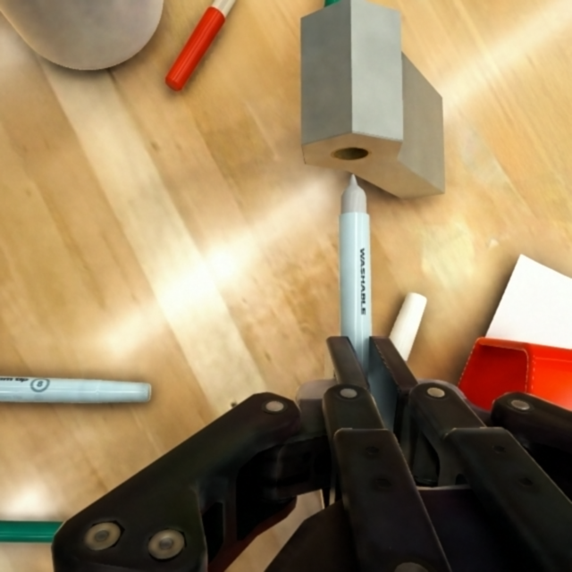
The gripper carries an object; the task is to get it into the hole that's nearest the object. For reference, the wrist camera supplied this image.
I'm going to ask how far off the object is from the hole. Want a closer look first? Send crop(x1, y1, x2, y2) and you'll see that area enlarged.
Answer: crop(240, 110, 450, 320)
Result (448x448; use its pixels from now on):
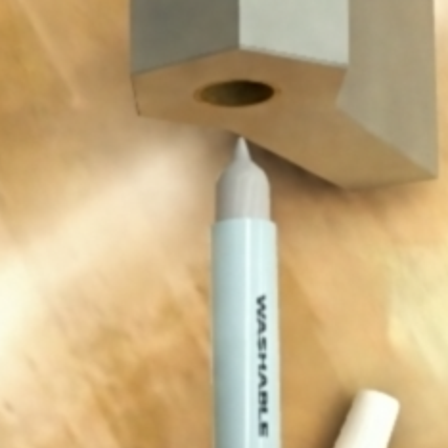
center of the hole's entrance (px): (236, 94)
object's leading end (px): (240, 137)
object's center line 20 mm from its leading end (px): (242, 259)
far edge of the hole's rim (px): (237, 106)
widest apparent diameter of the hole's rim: 75 px
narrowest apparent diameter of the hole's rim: 26 px
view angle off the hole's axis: 70°
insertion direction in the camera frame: [0.00, -1.00, 0.09]
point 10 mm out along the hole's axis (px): (237, 153)
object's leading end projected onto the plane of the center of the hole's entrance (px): (240, 85)
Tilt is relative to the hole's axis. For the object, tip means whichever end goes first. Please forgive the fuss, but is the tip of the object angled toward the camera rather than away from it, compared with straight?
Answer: No
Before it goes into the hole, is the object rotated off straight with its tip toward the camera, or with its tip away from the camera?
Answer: It's rotated with its tip away from the camera.
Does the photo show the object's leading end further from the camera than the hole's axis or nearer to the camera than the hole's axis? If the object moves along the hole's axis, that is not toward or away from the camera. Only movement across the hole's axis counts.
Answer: nearer
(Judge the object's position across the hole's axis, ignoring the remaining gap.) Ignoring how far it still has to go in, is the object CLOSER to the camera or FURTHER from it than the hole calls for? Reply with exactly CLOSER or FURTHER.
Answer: CLOSER
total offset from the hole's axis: 4 mm
